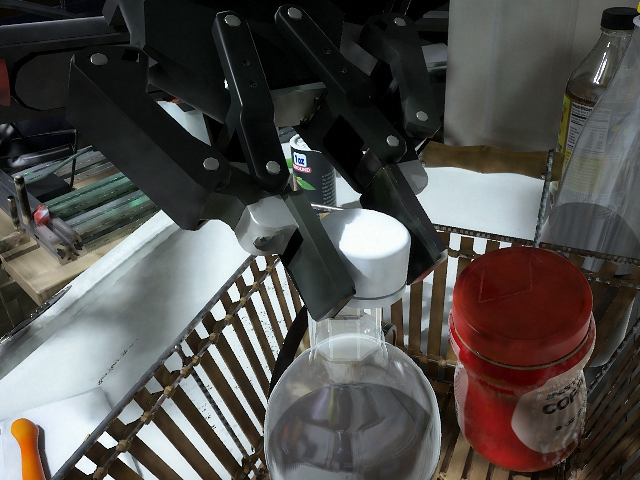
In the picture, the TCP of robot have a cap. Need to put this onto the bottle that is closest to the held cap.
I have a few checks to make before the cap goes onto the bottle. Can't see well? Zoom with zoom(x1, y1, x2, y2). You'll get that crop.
zoom(260, 200, 430, 370)
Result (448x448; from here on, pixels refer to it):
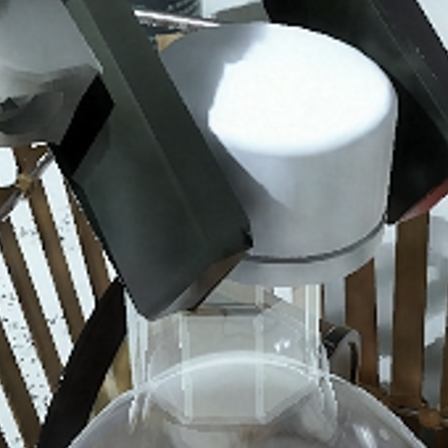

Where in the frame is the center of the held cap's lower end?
(259, 214)

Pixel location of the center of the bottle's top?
(223, 261)

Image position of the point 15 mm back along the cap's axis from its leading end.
(271, 114)

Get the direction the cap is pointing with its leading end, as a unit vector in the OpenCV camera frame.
[-0.07, 0.85, 0.52]

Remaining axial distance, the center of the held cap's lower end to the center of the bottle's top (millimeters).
6.7 mm

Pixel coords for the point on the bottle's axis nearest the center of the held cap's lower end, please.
(221, 219)

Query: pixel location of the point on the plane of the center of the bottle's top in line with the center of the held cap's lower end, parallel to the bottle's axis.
(260, 255)

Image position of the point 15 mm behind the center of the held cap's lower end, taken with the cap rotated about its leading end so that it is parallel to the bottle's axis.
(256, 116)

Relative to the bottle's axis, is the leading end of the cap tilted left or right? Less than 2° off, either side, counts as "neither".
left

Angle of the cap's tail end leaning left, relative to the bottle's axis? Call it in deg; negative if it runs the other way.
-7.4

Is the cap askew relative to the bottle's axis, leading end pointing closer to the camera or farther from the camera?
closer

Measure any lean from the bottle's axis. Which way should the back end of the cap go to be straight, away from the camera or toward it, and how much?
Toward the camera, 1.7 degrees.

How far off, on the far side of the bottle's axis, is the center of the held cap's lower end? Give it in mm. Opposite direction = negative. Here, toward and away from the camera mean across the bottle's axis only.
0.8

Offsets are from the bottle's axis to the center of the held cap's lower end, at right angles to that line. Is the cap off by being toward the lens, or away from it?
Away from the lens, 0.8 mm.
